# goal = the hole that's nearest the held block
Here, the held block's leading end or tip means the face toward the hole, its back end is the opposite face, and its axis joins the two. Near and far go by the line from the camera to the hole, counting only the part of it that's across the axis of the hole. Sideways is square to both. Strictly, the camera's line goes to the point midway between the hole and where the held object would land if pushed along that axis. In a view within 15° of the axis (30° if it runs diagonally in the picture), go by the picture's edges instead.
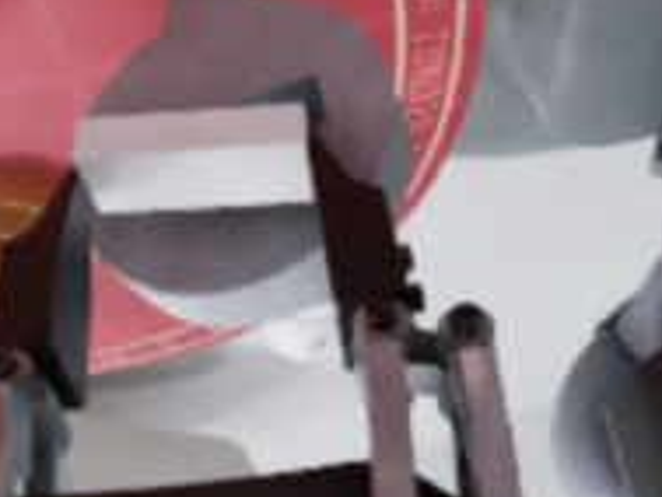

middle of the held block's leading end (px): (206, 189)
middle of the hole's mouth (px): (220, 130)
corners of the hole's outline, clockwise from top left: (124, 139), (316, 73), (327, 120), (125, 186)
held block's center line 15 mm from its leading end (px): (193, 150)
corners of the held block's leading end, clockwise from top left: (104, 175), (313, 162), (315, 202), (99, 213)
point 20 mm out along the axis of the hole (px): (186, 86)
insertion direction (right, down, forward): [0.35, 0.60, 0.72]
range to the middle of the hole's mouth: 21.3 cm
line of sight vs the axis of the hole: 41°
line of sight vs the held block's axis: 36°
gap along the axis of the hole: 6.5 mm
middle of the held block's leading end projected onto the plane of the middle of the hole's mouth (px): (217, 202)
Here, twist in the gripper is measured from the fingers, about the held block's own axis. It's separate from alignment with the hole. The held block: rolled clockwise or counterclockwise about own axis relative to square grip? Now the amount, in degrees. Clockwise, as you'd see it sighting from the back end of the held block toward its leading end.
7° clockwise
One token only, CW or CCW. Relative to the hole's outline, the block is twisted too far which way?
CW
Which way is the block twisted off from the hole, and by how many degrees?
Clockwise, 7°
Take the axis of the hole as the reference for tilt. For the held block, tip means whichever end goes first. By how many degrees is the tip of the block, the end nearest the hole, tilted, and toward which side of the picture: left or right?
14° to the left
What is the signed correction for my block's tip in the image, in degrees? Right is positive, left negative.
14°
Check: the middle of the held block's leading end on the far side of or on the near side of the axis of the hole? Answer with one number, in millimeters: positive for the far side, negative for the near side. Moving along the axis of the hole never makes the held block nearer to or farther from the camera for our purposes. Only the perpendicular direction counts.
-16.7
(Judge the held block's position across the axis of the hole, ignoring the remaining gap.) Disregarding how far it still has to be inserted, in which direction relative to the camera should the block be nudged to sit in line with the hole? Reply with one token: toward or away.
away
